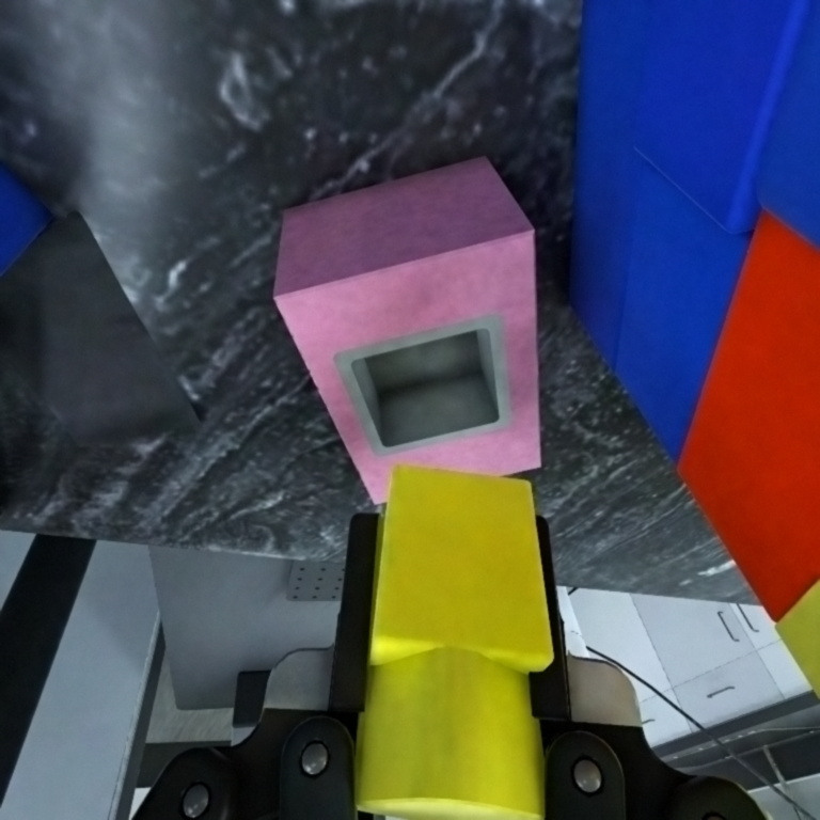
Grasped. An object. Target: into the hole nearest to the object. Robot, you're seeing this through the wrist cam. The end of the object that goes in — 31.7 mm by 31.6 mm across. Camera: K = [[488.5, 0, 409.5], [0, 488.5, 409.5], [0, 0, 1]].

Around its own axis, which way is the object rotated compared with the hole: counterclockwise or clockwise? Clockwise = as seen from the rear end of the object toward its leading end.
Clockwise

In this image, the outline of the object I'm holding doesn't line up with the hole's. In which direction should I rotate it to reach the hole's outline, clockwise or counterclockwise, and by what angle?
Counterclockwise, 19°.

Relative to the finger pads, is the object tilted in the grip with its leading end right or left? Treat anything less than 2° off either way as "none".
none

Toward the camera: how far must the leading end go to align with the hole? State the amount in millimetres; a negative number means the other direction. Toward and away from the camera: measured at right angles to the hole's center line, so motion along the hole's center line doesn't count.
+11.2

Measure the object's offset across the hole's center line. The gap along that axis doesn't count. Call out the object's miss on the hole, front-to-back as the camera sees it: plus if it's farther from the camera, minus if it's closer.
+11.2 mm

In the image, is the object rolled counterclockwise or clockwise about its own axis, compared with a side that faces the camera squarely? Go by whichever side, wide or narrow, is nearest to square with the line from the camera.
Clockwise

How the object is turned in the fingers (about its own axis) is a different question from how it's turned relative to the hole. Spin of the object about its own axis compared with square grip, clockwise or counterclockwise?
Clockwise

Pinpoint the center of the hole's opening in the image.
[430, 393]

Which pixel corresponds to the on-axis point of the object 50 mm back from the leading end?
[448, 754]

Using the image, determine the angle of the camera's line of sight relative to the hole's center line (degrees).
44°

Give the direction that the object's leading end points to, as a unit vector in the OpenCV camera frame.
[0.07, -0.71, 0.70]

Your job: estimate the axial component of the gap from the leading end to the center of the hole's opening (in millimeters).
30.0 mm

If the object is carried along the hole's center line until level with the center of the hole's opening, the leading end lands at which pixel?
[431, 421]

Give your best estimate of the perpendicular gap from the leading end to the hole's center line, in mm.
11.3 mm
